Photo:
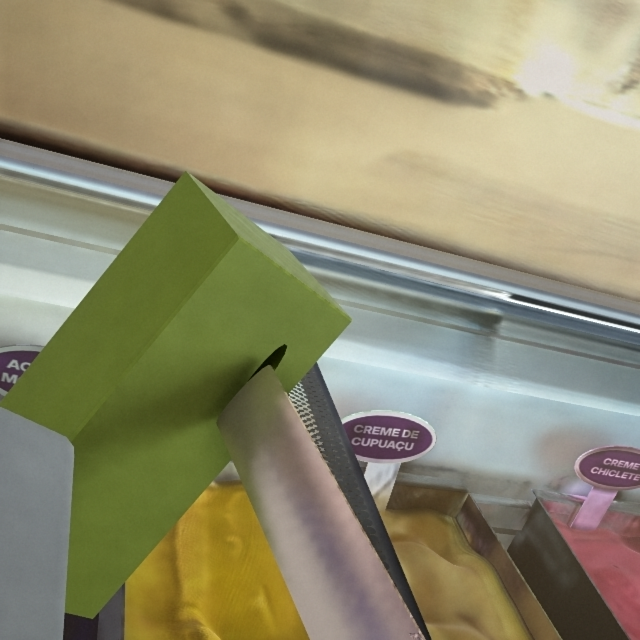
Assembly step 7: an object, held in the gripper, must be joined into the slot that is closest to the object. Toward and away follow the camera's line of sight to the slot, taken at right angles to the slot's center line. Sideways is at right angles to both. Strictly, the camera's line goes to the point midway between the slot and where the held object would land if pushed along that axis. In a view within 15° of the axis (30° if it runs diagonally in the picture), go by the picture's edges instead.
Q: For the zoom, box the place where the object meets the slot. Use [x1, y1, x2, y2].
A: [80, 270, 450, 640]
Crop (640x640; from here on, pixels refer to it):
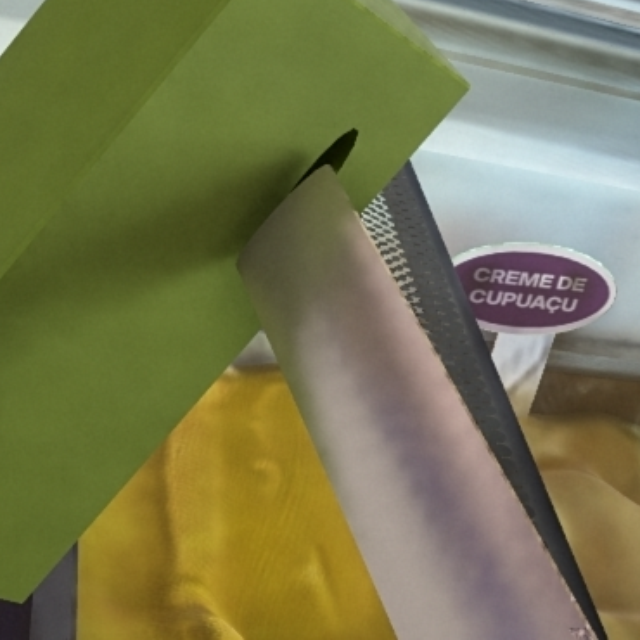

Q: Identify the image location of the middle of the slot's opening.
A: (311, 186)

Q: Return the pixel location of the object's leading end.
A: (282, 215)

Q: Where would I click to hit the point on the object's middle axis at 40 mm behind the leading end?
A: (426, 506)

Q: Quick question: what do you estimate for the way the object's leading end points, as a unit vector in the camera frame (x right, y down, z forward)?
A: [-0.40, -0.58, 0.71]

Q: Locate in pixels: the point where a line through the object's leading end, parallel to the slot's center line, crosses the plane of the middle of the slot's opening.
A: (275, 203)

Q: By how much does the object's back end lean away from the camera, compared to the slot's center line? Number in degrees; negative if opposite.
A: 7

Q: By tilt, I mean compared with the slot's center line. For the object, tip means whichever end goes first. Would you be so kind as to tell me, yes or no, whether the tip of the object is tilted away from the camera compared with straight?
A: No
